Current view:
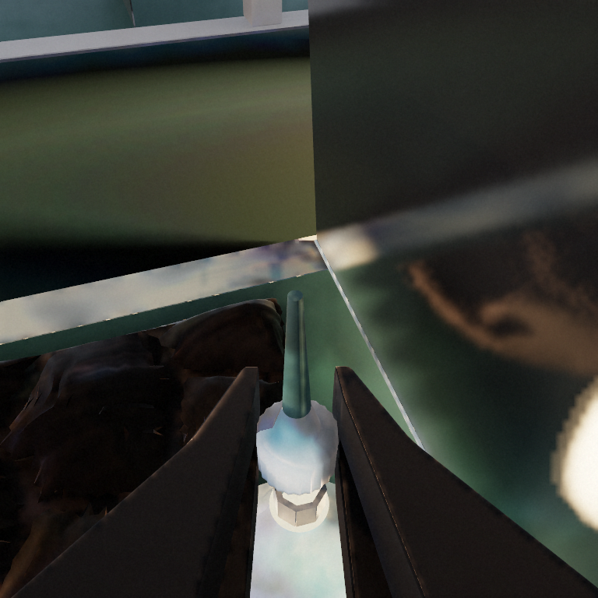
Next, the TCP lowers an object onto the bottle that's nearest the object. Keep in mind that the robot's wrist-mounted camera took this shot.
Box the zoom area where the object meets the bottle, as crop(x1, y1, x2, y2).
crop(130, 290, 420, 580)
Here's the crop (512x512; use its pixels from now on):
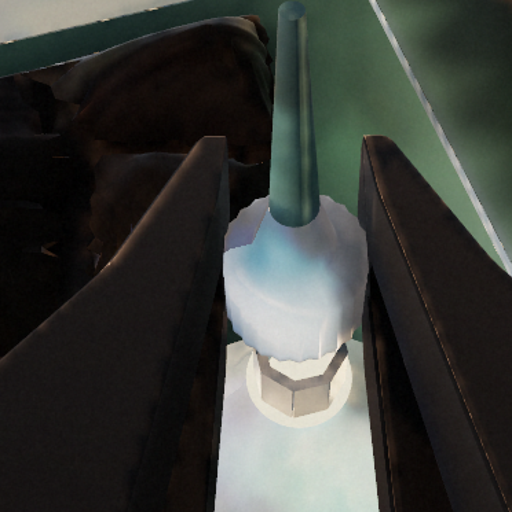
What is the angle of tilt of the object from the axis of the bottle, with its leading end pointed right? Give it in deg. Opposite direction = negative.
1
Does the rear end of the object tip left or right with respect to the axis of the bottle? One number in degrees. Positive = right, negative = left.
-1
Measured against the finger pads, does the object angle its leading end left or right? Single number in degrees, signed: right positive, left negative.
1
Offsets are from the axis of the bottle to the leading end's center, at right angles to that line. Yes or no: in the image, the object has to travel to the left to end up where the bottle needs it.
No
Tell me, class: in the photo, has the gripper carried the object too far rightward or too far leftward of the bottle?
It has carried it too far leftward.
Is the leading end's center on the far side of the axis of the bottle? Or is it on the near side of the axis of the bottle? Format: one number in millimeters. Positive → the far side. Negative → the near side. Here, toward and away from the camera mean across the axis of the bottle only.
-3.9
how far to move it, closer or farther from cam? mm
farther, 3.9 mm
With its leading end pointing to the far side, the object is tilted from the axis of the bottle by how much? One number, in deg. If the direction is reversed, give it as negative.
1
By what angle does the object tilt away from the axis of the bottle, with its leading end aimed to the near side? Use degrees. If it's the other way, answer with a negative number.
-1
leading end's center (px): [295, 296]
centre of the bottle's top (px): [300, 345]
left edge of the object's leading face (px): [224, 293]
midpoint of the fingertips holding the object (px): [294, 176]
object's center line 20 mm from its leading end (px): [294, 196]
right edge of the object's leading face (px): [367, 298]
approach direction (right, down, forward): [-0.02, 0.71, 0.70]
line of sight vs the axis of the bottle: 27°
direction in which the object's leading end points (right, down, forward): [0.01, 0.69, 0.72]
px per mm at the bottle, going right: 7.7
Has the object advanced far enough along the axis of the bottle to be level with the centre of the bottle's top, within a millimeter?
no
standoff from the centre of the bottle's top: 19.3 mm
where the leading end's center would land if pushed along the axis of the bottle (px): [292, 374]
